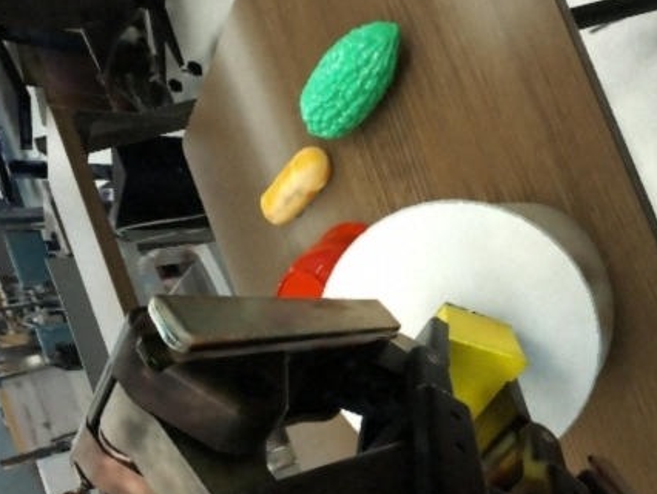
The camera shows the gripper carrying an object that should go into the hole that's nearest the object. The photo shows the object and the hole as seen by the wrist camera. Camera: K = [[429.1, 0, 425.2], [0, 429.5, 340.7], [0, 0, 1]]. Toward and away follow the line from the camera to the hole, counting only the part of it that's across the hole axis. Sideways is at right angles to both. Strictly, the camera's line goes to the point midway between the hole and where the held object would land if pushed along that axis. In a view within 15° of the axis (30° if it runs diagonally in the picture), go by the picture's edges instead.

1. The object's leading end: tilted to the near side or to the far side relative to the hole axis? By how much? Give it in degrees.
near side, 2 degrees

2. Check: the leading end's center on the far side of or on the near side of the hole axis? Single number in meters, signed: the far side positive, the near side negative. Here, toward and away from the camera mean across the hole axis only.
-0.0016

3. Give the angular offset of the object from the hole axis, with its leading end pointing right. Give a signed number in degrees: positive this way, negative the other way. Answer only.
-12

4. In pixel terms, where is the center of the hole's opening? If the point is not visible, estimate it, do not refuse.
(449, 349)

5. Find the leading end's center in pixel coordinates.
(448, 349)

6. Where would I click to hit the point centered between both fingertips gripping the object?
(458, 363)

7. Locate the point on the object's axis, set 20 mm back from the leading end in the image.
(449, 370)

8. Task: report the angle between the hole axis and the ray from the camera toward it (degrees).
17 degrees

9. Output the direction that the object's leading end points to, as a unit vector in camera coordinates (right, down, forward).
[0.03, -0.37, 0.93]

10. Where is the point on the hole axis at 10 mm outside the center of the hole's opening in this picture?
(446, 355)

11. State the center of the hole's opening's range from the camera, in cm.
18.8 cm

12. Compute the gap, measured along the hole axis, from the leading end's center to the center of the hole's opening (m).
0.0062 m

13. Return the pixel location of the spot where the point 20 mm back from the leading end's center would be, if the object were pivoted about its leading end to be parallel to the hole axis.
(440, 363)

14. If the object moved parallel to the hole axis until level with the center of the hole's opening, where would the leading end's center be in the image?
(450, 345)
